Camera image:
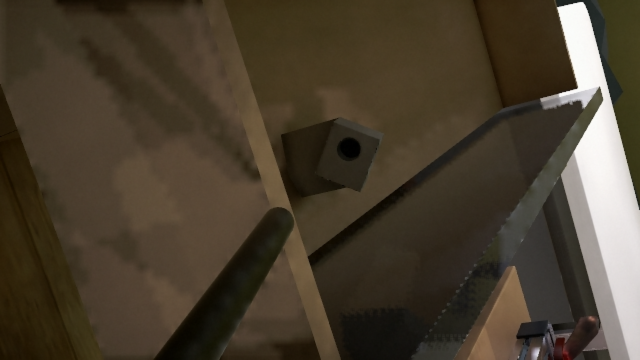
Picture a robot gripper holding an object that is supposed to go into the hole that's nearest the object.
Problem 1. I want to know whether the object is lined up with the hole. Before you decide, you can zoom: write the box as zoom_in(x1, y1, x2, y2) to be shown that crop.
zoom_in(190, 70, 400, 280)
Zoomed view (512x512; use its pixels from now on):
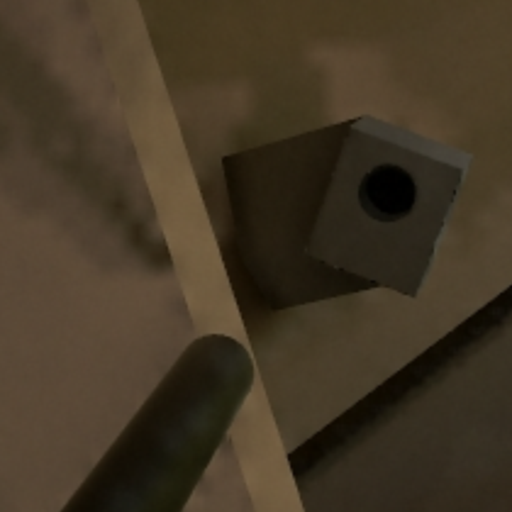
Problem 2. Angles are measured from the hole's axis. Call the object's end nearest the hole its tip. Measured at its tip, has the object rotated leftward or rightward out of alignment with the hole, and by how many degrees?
Leftward, 3°
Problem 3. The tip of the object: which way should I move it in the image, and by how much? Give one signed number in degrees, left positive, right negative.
-3°
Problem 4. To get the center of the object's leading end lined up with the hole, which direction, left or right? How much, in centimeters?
0.2 cm left
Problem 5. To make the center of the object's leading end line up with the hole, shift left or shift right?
Left
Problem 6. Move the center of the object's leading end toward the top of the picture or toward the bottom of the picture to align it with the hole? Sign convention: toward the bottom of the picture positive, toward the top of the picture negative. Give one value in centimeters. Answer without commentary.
0.3
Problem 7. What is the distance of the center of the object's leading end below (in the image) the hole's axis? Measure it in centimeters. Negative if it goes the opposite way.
-0.3
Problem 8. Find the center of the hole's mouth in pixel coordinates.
(387,193)
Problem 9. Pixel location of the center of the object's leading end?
(216,371)
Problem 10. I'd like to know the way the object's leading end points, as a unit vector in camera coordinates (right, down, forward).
[0.12, -0.21, 0.97]
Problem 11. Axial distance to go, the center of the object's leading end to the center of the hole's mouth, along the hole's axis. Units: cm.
Unclear when looking along the axis: probably 15.6 to 19.5 cm. A side view would help.
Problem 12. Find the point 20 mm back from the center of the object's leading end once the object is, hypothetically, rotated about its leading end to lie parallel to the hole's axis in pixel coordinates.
(176,414)
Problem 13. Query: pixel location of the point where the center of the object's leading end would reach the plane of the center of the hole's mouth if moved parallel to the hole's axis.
(394,182)
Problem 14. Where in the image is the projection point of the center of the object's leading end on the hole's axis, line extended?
(203,391)
